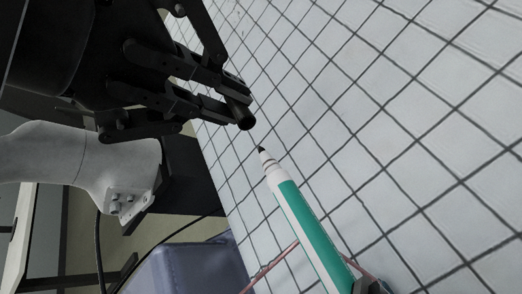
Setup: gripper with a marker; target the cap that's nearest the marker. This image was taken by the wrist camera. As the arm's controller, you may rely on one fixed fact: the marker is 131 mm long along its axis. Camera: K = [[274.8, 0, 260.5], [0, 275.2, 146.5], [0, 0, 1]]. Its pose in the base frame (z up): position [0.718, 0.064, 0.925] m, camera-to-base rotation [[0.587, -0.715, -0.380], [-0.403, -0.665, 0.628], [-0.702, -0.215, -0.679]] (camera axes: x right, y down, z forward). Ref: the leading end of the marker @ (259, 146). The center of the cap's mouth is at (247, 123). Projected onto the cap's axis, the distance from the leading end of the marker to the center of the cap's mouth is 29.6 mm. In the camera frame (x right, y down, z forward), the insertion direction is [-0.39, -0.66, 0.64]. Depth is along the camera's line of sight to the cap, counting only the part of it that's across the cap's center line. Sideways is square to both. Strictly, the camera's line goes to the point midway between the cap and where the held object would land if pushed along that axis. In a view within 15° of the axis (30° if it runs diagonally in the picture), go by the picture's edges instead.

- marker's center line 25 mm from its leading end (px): (273, 170)
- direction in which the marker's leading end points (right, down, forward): [-0.40, -0.67, 0.62]
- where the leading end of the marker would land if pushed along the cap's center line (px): (244, 122)
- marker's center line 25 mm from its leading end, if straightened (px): (273, 170)
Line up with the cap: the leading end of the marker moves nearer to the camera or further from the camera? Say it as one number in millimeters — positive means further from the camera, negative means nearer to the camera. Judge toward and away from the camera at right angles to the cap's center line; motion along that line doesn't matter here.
3
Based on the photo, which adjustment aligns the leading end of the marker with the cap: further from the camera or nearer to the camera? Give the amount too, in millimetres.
3 mm further
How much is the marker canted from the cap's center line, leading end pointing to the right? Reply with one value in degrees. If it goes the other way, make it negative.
0
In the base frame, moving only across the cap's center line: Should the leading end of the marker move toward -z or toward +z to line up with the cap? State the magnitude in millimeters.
3 mm -z
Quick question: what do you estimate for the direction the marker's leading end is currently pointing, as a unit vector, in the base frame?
[0.01, 1.00, 0.00]
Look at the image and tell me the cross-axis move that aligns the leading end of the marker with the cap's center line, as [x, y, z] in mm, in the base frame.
[-0.1, 0.0, -3.0]
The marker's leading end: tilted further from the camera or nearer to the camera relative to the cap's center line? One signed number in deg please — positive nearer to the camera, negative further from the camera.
1
